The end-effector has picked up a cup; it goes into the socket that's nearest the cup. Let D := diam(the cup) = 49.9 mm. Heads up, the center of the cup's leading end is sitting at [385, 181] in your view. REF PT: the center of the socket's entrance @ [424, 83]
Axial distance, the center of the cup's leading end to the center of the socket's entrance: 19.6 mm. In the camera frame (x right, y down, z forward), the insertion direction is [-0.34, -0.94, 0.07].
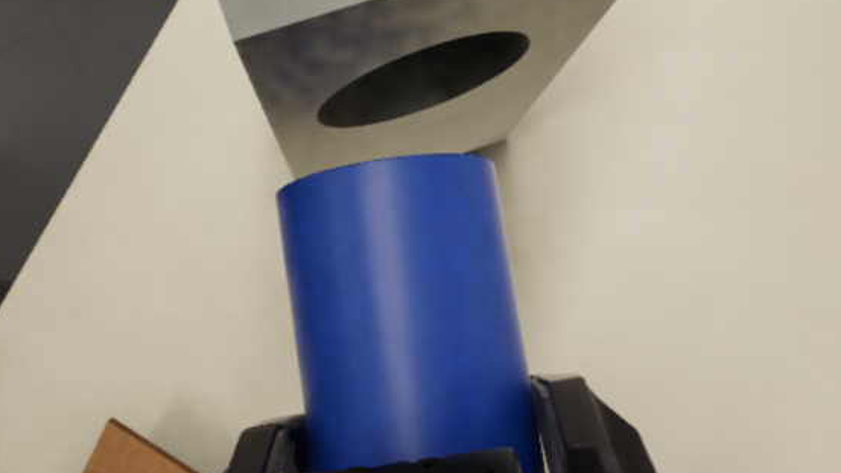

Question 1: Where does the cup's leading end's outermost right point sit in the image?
[493, 164]

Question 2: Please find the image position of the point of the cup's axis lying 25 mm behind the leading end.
[402, 289]

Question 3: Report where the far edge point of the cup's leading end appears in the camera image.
[395, 198]

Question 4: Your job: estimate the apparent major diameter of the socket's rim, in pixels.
227

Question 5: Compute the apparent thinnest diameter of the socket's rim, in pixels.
57

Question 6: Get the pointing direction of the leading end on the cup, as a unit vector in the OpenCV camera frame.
[-0.16, -0.98, 0.12]

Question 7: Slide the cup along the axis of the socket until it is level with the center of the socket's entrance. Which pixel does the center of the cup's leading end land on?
[357, 102]

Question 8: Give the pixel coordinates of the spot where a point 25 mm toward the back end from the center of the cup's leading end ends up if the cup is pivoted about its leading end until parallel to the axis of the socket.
[422, 284]

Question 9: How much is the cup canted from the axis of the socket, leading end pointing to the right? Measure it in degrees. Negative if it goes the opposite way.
+11

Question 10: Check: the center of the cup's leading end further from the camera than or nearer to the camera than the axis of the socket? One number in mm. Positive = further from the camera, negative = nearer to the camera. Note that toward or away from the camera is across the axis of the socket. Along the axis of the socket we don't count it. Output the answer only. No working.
-4.5

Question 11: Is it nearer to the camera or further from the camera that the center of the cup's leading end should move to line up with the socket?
Further

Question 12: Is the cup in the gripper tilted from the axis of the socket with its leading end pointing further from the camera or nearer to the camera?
Further

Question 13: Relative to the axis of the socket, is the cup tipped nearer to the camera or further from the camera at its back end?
Nearer

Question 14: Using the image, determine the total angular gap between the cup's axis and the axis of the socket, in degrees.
11
